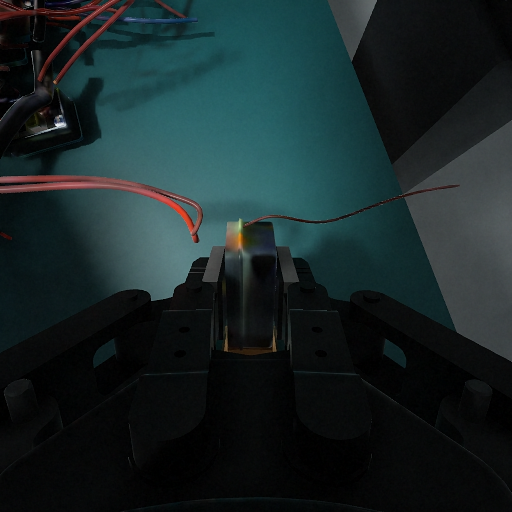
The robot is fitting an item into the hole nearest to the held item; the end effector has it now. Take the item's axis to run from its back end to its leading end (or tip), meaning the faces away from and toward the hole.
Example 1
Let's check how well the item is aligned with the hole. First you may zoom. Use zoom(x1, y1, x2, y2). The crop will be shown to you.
zoom(140, 130, 410, 400)
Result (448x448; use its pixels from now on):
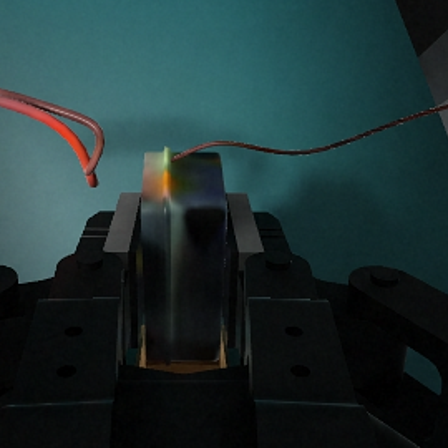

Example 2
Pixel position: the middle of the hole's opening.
[182, 350]

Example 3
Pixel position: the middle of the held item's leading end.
[181, 331]

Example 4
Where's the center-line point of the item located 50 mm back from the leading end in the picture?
[182, 162]

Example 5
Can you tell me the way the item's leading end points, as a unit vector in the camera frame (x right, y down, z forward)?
[-0.01, 0.83, 0.55]

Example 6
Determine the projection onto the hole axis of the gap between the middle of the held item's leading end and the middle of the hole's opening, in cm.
0.53 cm

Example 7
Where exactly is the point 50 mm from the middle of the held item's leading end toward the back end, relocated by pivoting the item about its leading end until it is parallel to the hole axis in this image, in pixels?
[180, 138]

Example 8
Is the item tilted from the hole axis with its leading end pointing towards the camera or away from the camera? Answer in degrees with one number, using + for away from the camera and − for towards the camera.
19

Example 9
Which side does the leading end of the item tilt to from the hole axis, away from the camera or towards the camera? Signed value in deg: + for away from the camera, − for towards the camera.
19

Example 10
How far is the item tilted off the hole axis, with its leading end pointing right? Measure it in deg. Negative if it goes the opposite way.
0

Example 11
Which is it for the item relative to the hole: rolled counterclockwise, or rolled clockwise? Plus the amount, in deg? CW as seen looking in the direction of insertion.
Counterclockwise, 1 deg
